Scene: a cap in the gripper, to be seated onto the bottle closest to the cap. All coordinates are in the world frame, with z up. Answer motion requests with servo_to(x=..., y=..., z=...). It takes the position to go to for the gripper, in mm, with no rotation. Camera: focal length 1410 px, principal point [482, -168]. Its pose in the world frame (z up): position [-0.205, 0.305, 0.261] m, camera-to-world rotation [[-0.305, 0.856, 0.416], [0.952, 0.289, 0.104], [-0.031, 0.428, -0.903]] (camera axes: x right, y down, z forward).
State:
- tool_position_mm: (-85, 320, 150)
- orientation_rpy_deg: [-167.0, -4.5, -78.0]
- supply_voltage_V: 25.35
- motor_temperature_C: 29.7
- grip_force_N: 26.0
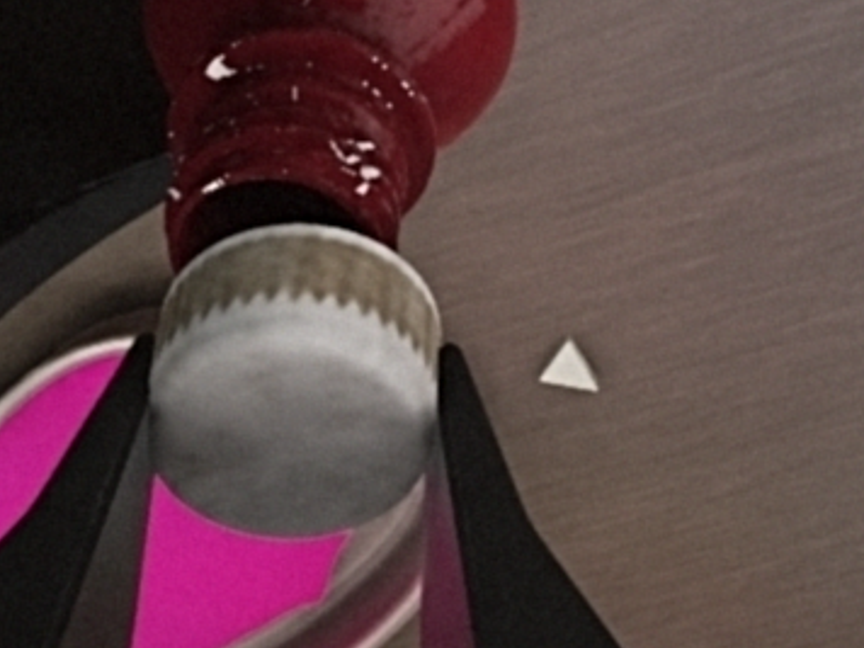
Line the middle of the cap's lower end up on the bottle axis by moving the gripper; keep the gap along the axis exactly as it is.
servo_to(x=-88, y=315, z=150)

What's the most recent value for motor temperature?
29.7 C

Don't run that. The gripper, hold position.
servo_to(x=-85, y=320, z=150)
